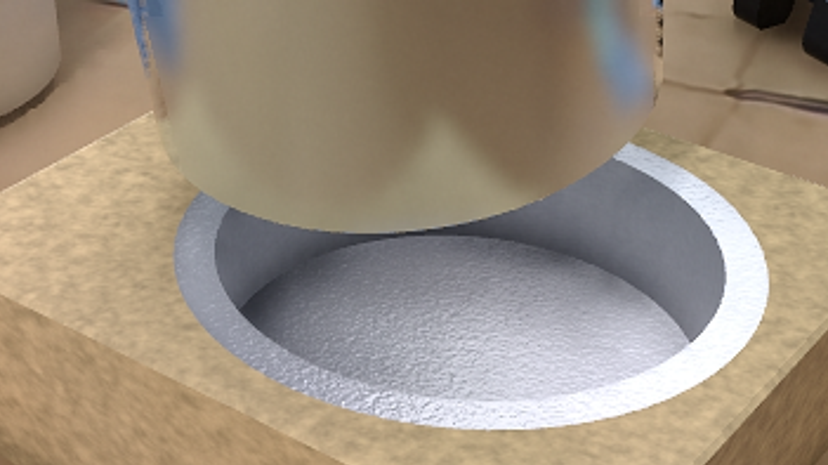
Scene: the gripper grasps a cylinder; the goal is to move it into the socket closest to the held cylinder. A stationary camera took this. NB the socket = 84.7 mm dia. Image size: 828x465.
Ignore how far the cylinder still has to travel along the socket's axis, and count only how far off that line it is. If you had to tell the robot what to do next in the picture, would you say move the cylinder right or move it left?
I'd say move it right.
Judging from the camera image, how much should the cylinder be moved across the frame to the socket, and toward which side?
12.1 mm toward the right
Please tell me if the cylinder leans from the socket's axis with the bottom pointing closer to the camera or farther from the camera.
Farther
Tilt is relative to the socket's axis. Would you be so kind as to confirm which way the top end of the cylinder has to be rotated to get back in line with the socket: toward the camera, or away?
Away
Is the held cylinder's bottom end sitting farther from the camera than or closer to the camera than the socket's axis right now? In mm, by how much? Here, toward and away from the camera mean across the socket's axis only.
13.8 mm farther
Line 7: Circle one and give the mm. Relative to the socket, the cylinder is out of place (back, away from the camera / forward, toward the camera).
Back, away from the camera, 13.8 mm
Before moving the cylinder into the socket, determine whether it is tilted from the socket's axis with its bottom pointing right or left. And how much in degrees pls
7.5° right
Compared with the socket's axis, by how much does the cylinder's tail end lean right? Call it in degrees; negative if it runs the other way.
-7.5
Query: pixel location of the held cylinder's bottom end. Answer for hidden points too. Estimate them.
x=405, y=80
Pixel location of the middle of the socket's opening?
x=468, y=247
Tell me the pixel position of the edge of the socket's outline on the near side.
x=463, y=400
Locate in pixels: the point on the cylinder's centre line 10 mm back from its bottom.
x=399, y=27
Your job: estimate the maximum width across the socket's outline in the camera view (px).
510
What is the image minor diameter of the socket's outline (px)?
272
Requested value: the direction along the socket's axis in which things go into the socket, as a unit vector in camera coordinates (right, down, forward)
[-0.01, 0.79, 0.62]
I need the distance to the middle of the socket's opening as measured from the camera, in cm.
27.0 cm
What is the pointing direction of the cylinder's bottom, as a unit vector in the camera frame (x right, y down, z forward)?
[0.13, 0.72, 0.68]
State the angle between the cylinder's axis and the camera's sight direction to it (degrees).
58.4
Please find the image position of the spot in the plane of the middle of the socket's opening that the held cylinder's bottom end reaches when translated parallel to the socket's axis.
x=399, y=201
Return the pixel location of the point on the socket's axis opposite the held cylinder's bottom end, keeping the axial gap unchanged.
x=477, y=123
